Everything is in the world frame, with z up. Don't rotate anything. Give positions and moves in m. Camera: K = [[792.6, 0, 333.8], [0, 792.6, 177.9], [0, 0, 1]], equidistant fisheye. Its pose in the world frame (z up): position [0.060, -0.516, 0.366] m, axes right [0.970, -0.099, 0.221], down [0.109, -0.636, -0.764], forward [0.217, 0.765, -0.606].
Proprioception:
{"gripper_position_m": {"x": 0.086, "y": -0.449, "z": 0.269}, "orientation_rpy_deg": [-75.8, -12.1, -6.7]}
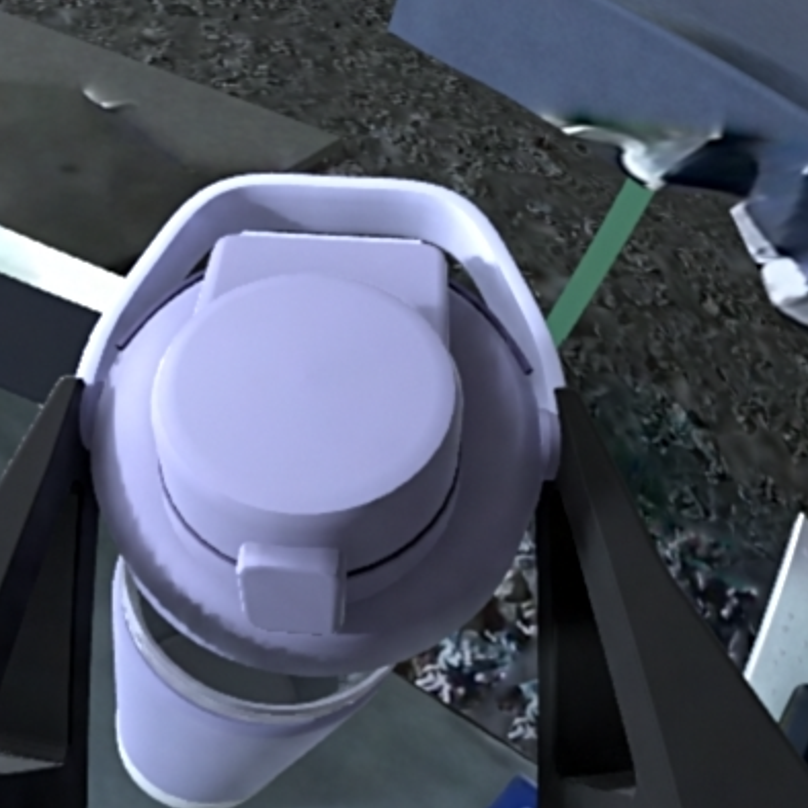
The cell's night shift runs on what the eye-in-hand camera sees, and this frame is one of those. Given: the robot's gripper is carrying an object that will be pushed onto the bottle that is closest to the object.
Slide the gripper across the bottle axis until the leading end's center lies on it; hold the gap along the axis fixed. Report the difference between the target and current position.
{"x": -0.001, "y": 0.000, "z": 0.000}
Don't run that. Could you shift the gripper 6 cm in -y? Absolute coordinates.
{"x": 0.086, "y": -0.509, "z": 0.269}
